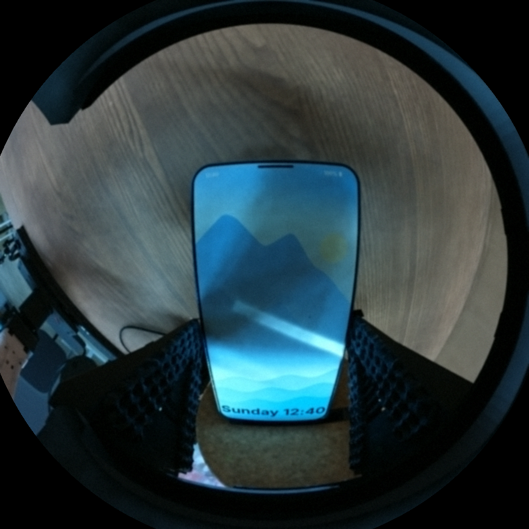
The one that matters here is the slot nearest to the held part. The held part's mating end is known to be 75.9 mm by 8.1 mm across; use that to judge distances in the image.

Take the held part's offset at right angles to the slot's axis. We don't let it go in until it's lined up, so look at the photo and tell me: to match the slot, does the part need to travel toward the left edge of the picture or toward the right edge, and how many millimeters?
Toward the right edge, 14.4 mm
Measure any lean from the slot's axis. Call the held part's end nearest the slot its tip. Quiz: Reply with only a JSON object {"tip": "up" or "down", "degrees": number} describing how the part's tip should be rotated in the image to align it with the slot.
{"tip": "up", "degrees": 22}
